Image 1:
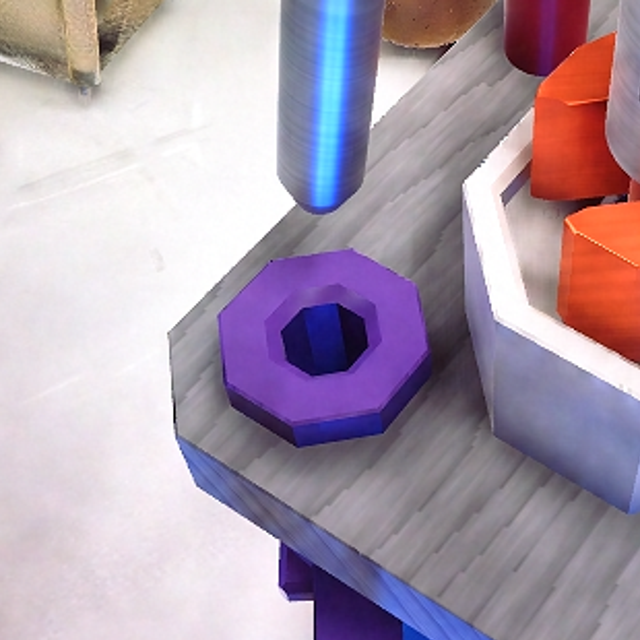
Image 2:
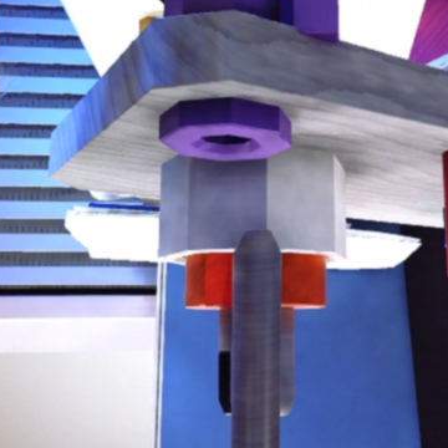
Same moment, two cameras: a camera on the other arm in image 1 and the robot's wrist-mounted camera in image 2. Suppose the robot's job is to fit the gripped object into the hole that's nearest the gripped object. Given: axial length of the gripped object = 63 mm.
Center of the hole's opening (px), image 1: (322, 331)
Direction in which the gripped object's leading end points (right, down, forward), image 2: [0.01, -1.00, 0.03]
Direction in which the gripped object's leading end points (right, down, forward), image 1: [-0.18, 0.51, 0.84]
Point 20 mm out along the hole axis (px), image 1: (292, 179)
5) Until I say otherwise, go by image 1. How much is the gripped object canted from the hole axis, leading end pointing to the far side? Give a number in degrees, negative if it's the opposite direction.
3
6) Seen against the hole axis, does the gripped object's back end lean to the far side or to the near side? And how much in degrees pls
3° to the near side
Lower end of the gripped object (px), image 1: (318, 197)
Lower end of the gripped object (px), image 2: (257, 229)
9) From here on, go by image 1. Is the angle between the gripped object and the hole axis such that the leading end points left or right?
Left
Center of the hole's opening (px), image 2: (226, 145)
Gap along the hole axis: 12.5 mm
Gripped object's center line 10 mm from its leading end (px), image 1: (324, 112)
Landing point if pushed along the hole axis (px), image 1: (334, 288)
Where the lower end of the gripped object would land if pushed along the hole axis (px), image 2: (258, 146)
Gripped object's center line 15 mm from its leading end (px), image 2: (256, 333)
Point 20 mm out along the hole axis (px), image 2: (223, 281)
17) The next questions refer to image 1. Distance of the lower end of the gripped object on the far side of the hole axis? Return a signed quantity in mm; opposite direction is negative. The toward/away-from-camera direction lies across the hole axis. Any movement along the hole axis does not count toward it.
4.5
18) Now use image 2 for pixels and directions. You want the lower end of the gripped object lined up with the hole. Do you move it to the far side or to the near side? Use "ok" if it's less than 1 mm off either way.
ok
